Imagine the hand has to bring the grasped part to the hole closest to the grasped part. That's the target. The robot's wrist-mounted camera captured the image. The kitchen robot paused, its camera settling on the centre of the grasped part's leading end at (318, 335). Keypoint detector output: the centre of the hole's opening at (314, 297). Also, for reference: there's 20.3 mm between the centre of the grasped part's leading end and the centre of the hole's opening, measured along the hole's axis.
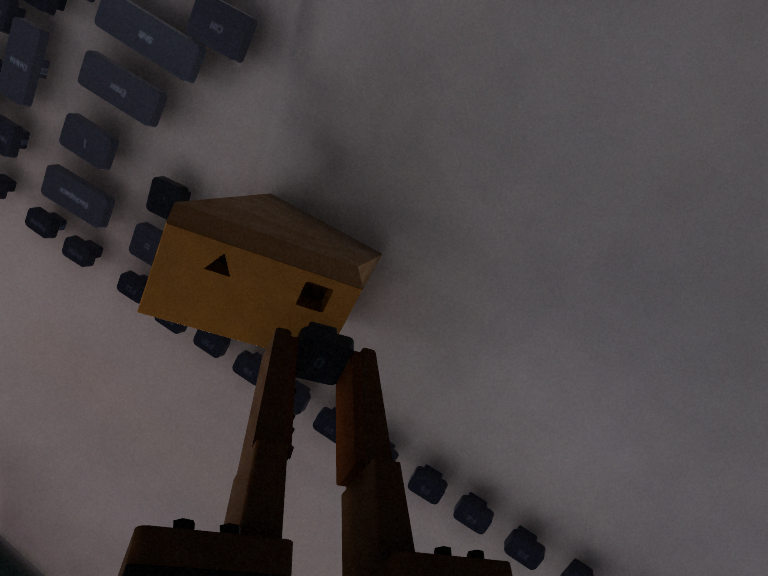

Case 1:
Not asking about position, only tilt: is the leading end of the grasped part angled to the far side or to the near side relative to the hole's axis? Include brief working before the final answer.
If it were straight, the grasped part would be seen about 36° from end-on
It's seen about 40° from end-on
Its tail end leans 40 - 36 = 4° to the far side, so its leading end points to the near side
Final answer: near side
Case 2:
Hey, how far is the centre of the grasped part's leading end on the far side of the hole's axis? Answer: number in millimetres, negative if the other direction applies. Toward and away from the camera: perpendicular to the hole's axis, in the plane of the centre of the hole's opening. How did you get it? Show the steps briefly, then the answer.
Leading end at (318, 335), hole at (314, 297)
Gap along the axis ≈ 20.3 mm
Pushed straight in, it lands at (315, 298)
Its miss has a component of 1.3 px to the far side
Scale that way ≈ 2.59 px/mm
Offset = 1.3 / 2.59 = 0.5 mm
Final answer: 0.5
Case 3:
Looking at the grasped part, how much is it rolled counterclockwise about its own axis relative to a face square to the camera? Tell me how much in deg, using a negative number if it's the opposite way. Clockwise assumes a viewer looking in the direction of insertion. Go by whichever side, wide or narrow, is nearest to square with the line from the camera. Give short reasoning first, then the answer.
Across its leading end, its midline runs from (304, 331) to (332, 338)
Square to the camera, that would run from (304, 336) to (333, 334)
So it's rolled about 25° clockwise
Final answer: -25
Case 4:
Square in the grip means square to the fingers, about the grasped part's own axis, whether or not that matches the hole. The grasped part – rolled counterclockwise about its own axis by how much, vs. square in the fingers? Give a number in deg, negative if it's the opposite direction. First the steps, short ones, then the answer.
Across its leading end, its midline runs from (304, 331) to (332, 338)
Square in the fingers, that would run from (304, 332) to (332, 338)
So it's rolled about 2° clockwise
Final answer: -2
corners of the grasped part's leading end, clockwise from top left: (310, 320), (337, 328), (326, 349), (299, 342)
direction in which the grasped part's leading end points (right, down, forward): [-0.14, -0.58, 0.80]
